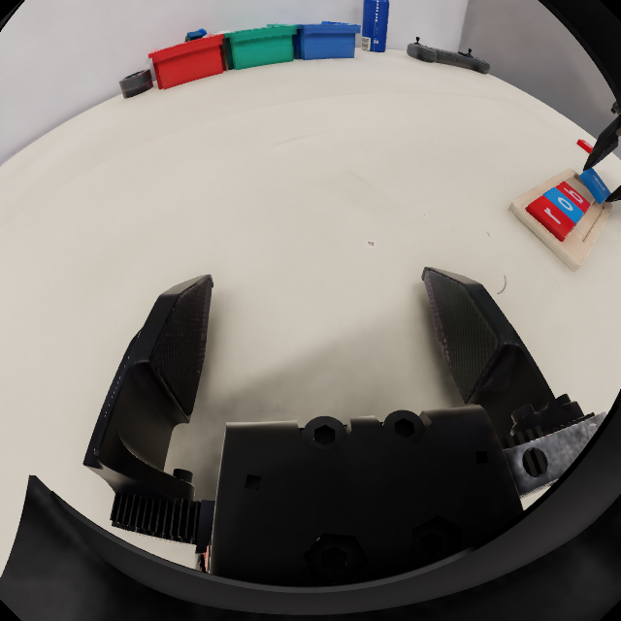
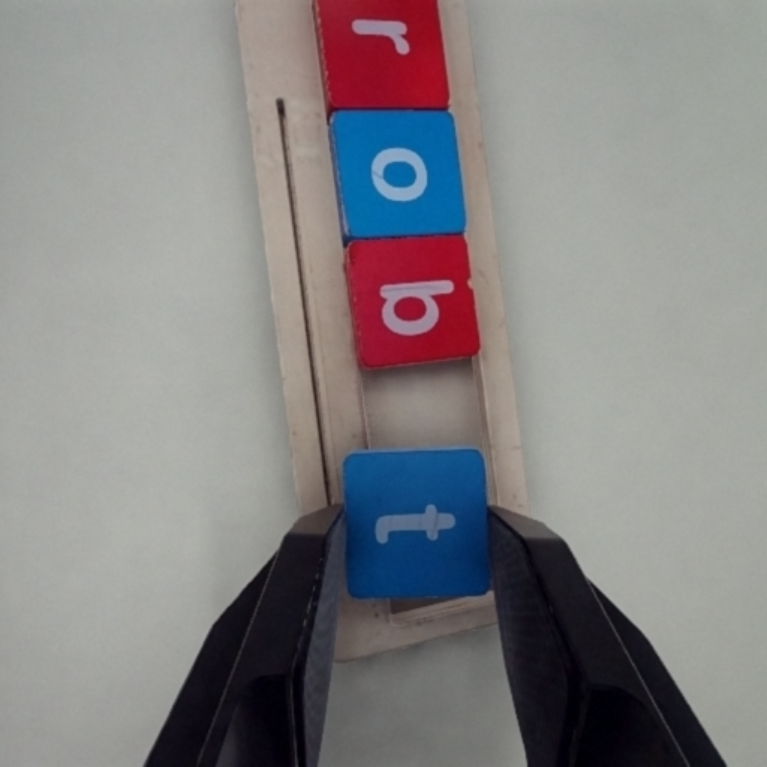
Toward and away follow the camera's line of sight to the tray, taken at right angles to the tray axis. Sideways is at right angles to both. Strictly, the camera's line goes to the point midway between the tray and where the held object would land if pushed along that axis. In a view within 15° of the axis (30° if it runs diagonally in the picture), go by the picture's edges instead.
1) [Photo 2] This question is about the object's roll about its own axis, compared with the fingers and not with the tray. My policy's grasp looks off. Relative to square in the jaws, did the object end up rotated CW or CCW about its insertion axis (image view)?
CCW

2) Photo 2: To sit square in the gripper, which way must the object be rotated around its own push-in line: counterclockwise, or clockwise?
It must be rotated clockwise, by 4 degrees.

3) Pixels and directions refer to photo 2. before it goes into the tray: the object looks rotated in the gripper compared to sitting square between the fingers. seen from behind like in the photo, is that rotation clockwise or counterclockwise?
counterclockwise

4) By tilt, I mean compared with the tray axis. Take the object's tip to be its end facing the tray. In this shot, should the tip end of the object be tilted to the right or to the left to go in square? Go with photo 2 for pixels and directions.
It should be tilted to the left.

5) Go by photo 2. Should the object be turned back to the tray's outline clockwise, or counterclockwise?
counterclockwise

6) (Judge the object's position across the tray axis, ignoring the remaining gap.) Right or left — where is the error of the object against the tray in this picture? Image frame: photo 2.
Left

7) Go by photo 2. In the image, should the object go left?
No

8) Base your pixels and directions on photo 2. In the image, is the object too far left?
Yes

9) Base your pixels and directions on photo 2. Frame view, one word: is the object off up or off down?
down

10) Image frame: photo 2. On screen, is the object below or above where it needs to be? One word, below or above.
below
